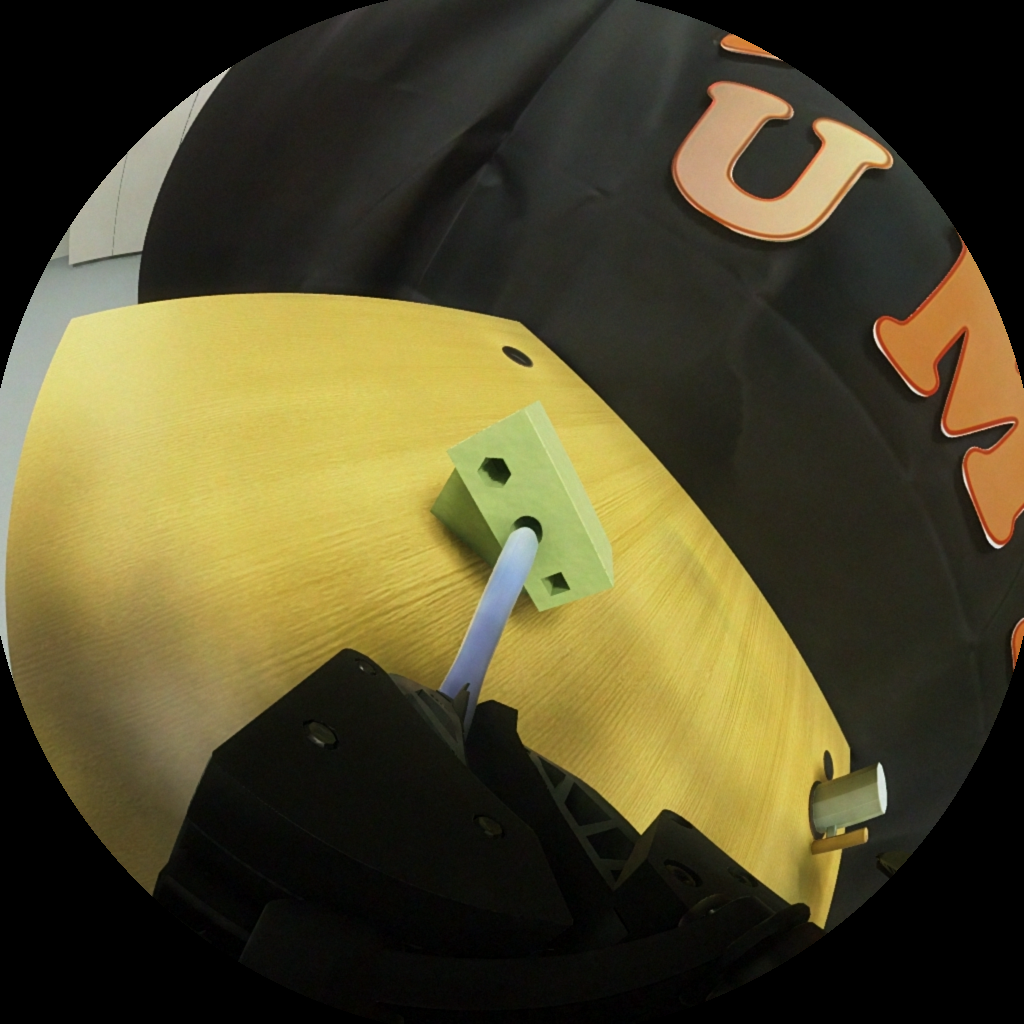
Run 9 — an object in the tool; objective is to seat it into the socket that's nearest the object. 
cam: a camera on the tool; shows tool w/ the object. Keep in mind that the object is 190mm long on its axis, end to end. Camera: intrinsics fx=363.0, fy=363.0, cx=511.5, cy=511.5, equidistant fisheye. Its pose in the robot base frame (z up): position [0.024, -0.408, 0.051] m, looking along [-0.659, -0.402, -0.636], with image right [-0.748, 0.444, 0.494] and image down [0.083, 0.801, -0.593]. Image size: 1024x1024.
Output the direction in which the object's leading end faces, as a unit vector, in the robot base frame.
[-0.78, -0.61, -0.13]
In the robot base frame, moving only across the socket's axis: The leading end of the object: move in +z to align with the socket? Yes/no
No
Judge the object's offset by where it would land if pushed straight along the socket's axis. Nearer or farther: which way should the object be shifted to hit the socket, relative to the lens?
Farther
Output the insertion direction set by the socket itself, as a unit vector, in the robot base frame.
[-0.79, -0.57, -0.25]
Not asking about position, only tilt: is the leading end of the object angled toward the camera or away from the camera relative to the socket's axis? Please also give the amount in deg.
8° toward
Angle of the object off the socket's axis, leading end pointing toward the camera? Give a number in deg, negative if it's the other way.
8
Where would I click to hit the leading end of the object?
x=525, y=537
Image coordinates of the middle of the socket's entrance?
x=526, y=531
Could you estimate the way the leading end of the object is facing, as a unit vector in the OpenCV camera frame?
[0.25, -0.48, 0.84]
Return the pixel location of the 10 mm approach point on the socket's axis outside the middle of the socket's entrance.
x=522, y=540
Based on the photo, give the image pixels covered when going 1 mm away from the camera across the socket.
1.8
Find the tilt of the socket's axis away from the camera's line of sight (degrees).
27
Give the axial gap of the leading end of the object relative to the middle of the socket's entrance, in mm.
10.9
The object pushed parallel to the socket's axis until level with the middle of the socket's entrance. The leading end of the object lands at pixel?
x=529, y=528
